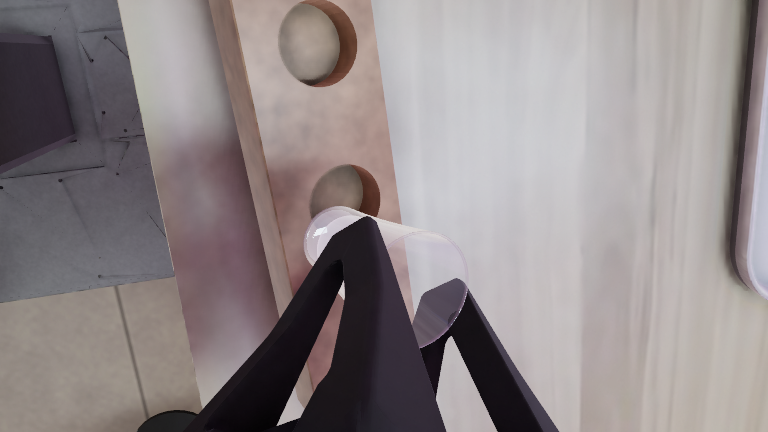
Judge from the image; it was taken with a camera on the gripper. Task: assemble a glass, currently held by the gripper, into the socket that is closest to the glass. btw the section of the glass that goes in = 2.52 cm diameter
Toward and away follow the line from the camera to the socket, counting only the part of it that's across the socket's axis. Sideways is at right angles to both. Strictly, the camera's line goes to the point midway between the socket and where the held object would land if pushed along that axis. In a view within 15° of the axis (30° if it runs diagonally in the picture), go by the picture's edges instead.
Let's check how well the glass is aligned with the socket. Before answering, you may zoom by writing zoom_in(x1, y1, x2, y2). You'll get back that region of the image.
zoom_in(200, 100, 460, 360)
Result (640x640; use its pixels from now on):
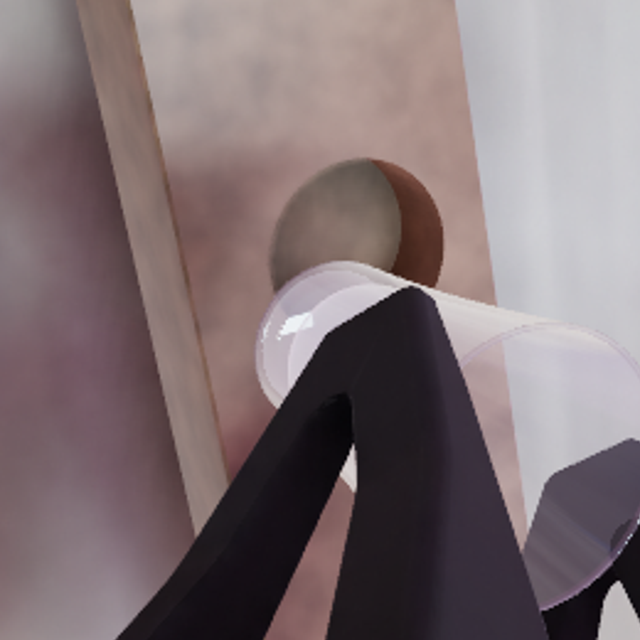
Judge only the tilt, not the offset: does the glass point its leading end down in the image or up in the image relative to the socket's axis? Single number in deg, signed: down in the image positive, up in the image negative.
-1
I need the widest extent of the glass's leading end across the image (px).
171
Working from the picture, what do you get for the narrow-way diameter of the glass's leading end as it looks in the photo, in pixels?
149
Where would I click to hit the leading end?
[331, 341]
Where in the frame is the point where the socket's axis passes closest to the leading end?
[391, 268]
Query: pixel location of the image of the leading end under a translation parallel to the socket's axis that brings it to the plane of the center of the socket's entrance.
[302, 323]
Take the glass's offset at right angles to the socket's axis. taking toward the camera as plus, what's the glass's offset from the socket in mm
+2.8 mm
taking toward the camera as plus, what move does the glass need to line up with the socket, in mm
-2.8 mm
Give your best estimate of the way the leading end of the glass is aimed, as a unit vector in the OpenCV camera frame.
[-0.48, -0.23, 0.85]
